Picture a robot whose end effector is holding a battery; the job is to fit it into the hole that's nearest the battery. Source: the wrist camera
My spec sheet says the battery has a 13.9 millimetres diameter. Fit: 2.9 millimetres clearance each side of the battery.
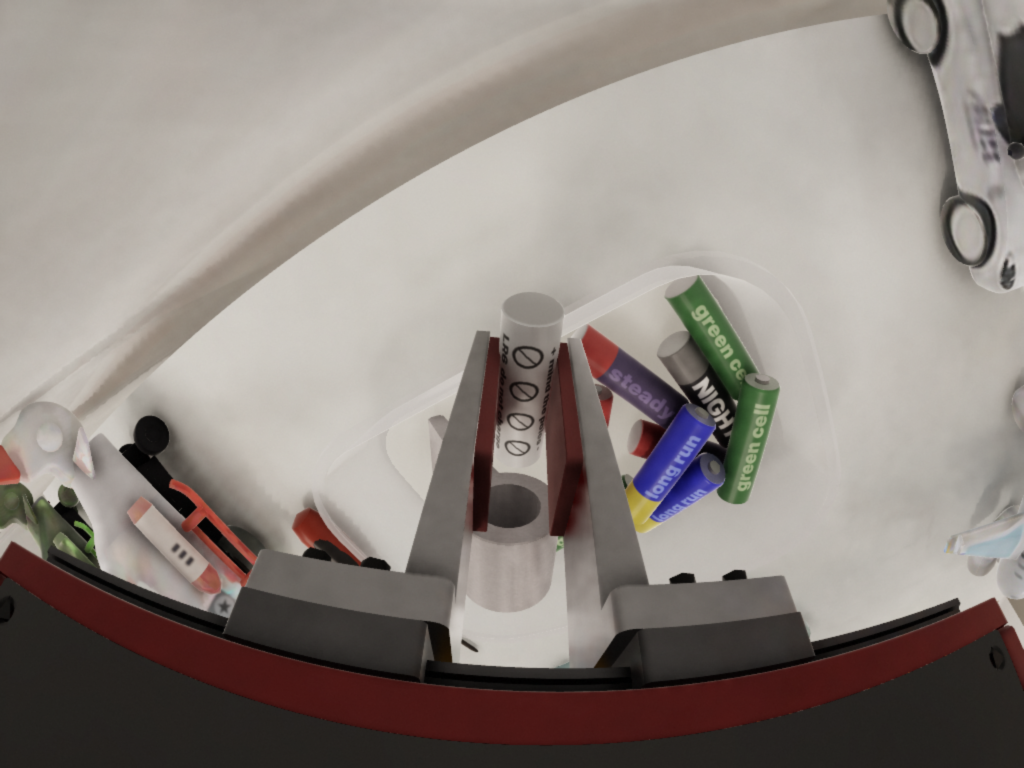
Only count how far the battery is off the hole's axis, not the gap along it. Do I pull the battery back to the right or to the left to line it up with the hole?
left

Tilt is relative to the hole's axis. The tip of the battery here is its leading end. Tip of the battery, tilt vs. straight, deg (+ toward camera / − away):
-14.3°

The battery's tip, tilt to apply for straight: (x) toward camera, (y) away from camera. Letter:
x

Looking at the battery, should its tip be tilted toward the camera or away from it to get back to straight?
toward

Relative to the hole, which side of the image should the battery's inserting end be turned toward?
Right

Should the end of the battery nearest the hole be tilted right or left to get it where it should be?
right

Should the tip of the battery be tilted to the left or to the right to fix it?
The tip should be tilted to the right.

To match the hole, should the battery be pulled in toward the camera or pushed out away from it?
Pulled in

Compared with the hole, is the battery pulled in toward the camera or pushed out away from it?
Pushed out
